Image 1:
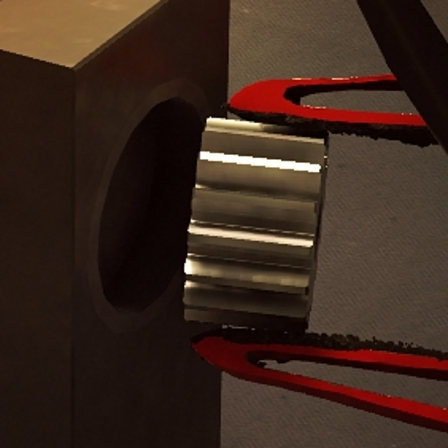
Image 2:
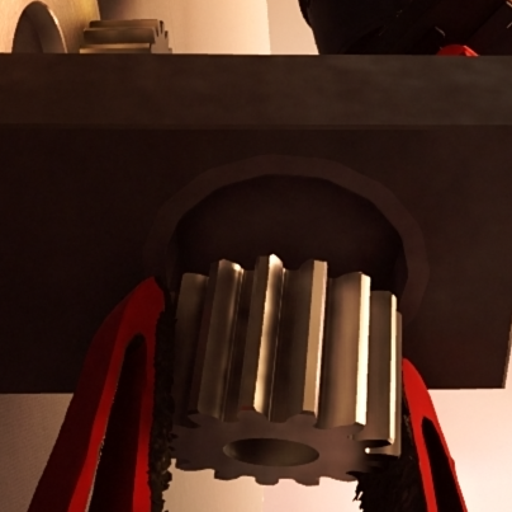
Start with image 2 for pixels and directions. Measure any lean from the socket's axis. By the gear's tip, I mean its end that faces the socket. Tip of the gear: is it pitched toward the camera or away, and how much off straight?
Toward, 22°
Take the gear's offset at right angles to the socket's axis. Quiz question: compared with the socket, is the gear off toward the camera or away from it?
Toward it
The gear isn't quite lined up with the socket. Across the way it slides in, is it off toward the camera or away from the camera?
toward
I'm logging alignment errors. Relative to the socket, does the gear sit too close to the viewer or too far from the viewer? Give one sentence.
It sits too close to the viewer.
